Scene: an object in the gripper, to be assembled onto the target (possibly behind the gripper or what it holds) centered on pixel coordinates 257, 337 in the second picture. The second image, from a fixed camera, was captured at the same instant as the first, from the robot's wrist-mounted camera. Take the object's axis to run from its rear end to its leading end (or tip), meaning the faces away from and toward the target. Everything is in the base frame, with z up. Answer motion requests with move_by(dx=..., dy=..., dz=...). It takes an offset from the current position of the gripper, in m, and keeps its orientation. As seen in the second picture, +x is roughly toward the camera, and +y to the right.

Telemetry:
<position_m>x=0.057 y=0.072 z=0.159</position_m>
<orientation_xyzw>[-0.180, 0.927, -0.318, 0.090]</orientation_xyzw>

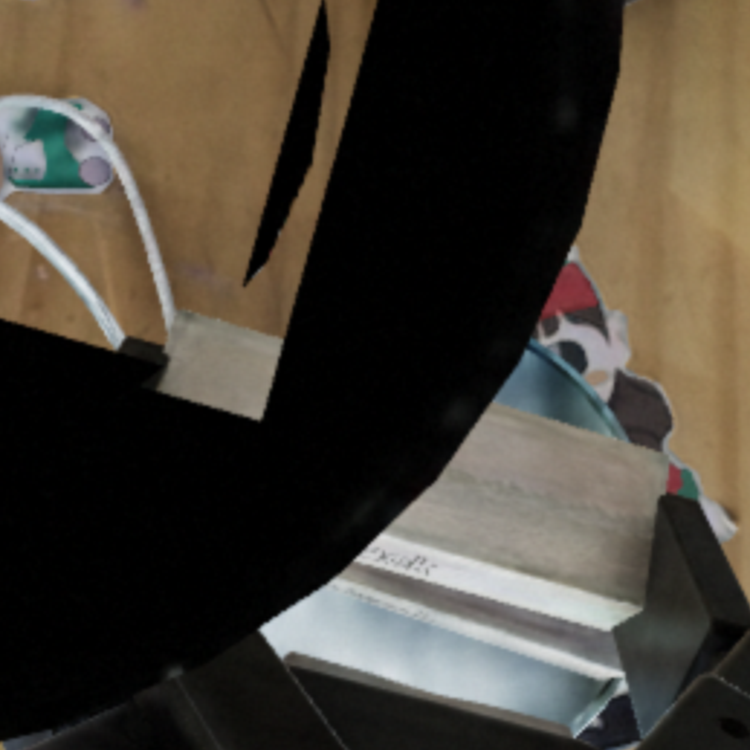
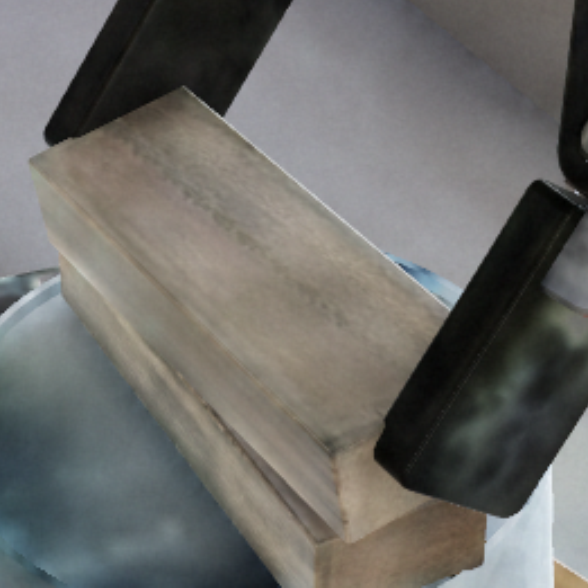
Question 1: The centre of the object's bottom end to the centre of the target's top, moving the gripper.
move_by(dx=-0.007, dy=0.000, dz=-0.006)
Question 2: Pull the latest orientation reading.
[-0.180, 0.927, -0.318, 0.090]
